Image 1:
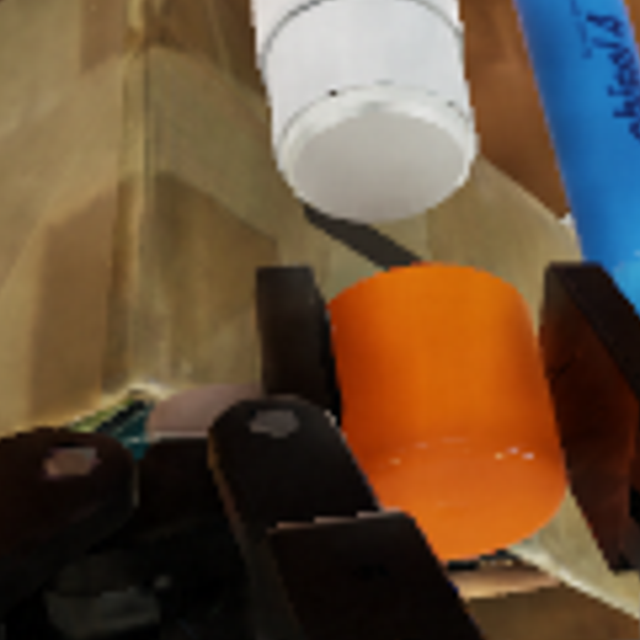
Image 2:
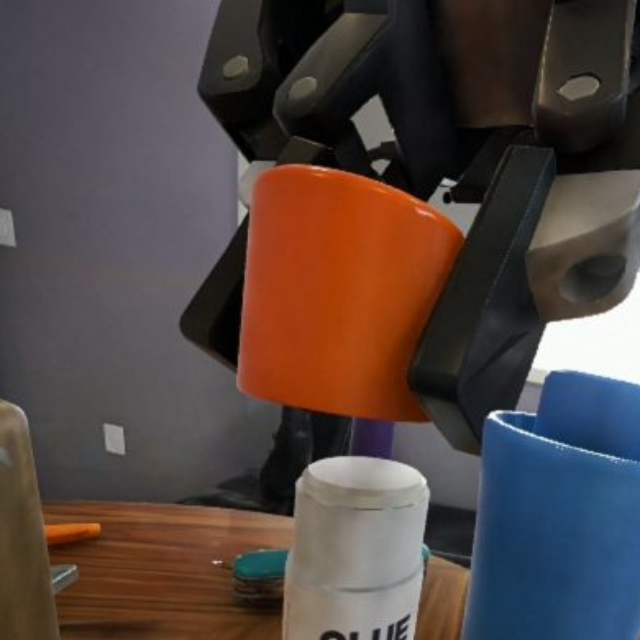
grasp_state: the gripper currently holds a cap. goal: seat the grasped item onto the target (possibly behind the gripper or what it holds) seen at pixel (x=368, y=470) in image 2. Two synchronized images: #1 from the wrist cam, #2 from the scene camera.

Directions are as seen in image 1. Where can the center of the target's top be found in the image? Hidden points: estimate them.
(380, 170)
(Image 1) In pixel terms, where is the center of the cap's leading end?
(421, 333)
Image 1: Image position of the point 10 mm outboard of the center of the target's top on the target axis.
(389, 236)
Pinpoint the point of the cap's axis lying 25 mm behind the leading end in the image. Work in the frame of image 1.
(445, 509)
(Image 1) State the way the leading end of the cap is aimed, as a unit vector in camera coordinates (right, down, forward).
[-0.01, -0.75, 0.66]
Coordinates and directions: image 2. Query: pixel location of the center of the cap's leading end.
(346, 403)
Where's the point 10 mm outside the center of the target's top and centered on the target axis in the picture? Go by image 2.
(373, 419)
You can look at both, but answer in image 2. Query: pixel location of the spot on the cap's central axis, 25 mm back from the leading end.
(366, 219)
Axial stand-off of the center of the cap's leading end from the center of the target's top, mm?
14.5 mm
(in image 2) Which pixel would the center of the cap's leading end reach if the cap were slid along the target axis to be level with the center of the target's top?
(339, 495)
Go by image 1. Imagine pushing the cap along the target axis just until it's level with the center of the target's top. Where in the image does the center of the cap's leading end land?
(408, 239)
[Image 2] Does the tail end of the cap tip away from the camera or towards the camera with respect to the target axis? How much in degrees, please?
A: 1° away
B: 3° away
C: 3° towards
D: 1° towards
B
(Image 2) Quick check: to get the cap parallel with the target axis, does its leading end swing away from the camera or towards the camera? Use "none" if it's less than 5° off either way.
none
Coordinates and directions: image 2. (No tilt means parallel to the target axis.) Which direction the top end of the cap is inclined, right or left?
It is inclined to the right.
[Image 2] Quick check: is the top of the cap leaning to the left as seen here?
No.
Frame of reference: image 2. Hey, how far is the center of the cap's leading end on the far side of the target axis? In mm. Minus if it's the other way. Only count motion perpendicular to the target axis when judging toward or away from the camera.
-14.1
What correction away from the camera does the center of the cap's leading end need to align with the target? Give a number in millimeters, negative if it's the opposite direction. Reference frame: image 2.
+14.1
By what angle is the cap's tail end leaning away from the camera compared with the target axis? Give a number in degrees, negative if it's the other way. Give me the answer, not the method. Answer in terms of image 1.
-4
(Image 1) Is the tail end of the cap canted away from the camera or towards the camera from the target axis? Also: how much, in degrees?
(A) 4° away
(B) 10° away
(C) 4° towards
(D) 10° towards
C
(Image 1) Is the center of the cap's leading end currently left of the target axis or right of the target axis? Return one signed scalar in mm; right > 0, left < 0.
+2.2
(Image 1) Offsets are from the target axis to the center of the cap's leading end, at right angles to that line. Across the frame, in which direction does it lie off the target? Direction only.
right
